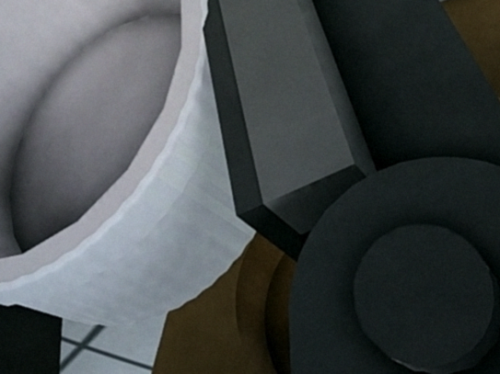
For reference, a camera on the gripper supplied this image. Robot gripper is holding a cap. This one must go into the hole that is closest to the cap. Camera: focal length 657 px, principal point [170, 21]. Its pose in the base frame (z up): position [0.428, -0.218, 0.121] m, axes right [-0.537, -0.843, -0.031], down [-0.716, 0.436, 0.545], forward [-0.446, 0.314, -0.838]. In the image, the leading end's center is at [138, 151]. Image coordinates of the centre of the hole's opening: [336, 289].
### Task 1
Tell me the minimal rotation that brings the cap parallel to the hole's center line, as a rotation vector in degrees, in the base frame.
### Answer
[0, 6, 1]
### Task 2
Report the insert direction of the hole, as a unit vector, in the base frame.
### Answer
[-0.98, 0.00, -0.22]
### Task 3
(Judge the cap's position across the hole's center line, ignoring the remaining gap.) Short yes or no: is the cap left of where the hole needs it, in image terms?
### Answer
Yes
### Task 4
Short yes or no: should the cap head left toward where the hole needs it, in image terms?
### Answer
No
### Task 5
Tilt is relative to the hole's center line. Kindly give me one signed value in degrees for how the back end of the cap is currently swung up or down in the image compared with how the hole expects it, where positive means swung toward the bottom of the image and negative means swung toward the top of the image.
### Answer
+6°
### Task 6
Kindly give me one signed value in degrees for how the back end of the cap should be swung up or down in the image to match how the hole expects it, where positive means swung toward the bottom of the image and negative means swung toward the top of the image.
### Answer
-6°
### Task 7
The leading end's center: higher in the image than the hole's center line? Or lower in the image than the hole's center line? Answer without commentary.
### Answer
Lower
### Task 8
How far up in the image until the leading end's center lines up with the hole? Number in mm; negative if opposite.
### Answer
1.7
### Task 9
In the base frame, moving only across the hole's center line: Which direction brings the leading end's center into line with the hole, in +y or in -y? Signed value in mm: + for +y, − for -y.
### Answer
-1.7
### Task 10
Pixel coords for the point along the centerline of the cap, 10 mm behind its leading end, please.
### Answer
[74, 108]
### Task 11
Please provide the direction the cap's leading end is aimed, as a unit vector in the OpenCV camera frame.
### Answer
[0.51, 0.50, 0.70]
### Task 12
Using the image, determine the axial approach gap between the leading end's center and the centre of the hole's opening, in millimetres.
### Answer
47.1
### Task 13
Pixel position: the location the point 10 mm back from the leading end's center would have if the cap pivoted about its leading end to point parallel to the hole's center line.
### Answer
[73, 98]
